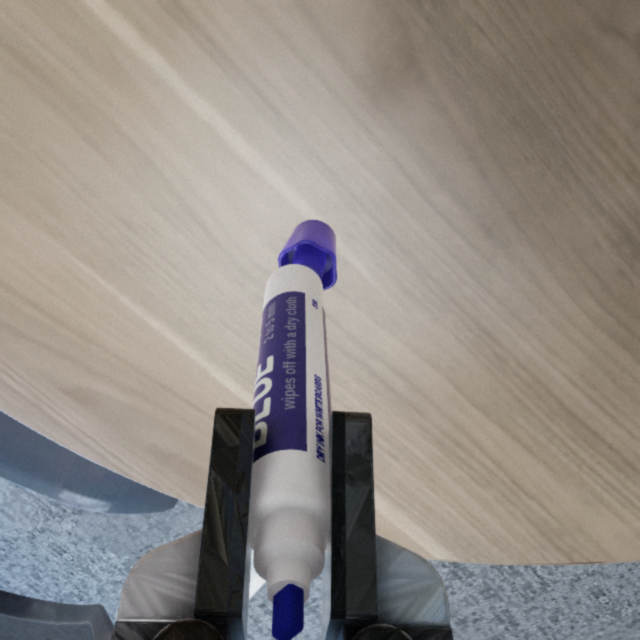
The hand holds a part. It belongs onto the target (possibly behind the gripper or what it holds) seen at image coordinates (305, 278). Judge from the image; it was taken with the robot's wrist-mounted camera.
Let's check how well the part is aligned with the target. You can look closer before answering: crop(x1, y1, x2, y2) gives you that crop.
crop(230, 230, 350, 350)
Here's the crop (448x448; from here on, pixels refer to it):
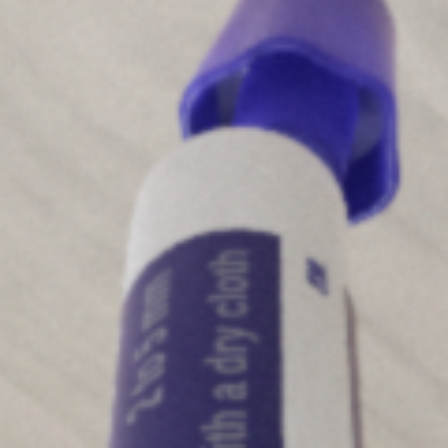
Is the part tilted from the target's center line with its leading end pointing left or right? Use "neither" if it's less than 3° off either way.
Left
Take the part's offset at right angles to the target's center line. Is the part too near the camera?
No
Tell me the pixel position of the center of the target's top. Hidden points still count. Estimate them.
[282, 179]
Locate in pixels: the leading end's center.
[240, 222]
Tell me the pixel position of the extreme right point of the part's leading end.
[345, 241]
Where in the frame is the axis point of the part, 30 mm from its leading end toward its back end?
[236, 424]
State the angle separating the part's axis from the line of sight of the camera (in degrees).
28°
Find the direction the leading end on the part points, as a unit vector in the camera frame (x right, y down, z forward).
[-0.02, -0.51, 0.86]
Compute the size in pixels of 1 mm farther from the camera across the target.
10.8
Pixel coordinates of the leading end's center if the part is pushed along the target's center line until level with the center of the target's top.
[251, 180]
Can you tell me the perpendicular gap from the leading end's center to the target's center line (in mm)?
2.6 mm
